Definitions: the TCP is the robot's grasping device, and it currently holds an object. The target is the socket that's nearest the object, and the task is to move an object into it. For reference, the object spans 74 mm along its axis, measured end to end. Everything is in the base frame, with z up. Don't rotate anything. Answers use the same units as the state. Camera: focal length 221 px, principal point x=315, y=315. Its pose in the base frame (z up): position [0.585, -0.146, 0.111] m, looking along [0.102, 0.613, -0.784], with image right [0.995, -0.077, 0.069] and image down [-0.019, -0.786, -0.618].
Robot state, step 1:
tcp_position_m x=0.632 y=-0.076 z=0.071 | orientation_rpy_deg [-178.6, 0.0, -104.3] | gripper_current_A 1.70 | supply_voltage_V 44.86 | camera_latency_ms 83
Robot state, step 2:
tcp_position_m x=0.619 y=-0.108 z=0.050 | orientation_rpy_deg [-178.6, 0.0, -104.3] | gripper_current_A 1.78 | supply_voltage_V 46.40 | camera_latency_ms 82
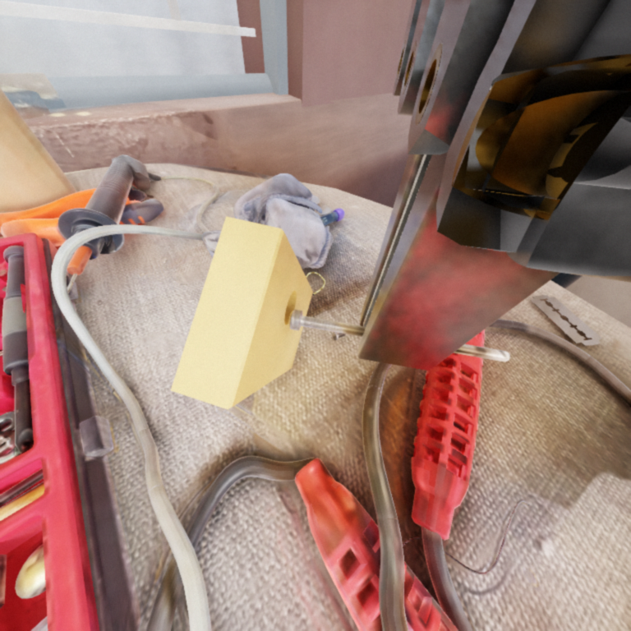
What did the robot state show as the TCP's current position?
x=0.619 y=-0.108 z=0.050

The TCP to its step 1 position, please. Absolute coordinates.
x=0.632 y=-0.076 z=0.071
